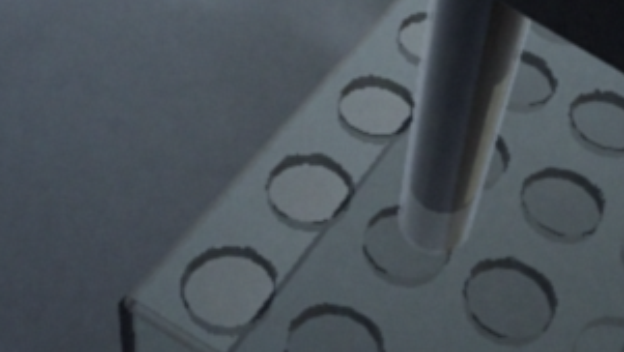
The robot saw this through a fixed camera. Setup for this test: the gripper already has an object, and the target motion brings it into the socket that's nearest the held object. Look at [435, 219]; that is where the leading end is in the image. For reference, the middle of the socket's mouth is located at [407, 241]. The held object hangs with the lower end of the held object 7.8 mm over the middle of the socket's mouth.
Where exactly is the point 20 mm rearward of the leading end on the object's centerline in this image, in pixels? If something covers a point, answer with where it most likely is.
[450, 149]
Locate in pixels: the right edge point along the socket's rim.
[449, 251]
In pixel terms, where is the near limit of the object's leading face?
[427, 254]
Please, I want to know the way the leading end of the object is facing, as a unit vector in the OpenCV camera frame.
[-0.05, 0.58, 0.81]
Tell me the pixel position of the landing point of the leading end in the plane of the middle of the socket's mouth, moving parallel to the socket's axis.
[426, 254]
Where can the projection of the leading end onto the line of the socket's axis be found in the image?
[414, 206]
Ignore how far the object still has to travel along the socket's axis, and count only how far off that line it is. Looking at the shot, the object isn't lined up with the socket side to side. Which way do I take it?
Left
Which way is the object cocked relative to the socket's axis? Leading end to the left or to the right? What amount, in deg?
1° right
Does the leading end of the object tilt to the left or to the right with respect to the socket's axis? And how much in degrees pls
1° right
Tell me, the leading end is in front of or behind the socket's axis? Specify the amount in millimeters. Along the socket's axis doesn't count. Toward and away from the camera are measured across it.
1 mm in front
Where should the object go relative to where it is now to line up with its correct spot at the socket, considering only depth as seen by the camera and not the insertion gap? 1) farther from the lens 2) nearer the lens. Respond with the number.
1
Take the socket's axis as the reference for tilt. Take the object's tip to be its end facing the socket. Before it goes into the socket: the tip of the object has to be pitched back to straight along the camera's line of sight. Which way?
Toward the lens
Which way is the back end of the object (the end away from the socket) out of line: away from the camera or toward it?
Toward it
